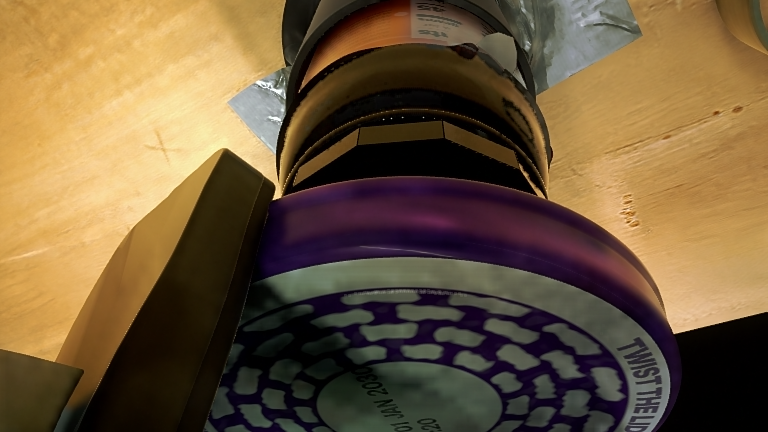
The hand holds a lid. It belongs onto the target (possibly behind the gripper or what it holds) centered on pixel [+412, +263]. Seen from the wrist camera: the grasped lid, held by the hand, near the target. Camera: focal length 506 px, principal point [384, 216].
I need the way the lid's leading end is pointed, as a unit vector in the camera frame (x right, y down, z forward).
[0.03, -0.68, 0.73]
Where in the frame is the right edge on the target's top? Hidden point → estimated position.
[556, 263]
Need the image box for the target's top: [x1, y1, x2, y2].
[271, 138, 555, 352]
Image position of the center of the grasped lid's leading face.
[408, 360]
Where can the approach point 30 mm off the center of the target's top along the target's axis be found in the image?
[414, 385]
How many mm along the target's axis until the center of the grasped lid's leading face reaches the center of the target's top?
36 mm
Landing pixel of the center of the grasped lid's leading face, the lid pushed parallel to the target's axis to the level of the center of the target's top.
[408, 209]
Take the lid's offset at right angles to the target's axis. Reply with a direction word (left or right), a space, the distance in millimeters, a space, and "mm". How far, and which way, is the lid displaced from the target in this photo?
left 1 mm
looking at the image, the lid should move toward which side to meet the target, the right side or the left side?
the right side
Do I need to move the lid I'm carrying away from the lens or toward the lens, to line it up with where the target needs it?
I need to move it away from the lens.
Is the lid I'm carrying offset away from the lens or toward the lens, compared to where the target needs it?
It's offset toward the lens.
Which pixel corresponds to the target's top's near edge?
[412, 137]
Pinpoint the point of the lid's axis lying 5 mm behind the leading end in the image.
[408, 393]
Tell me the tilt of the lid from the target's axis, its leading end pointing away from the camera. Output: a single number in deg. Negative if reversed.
-6
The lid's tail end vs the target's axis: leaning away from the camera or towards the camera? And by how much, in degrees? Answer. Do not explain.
6 degrees away
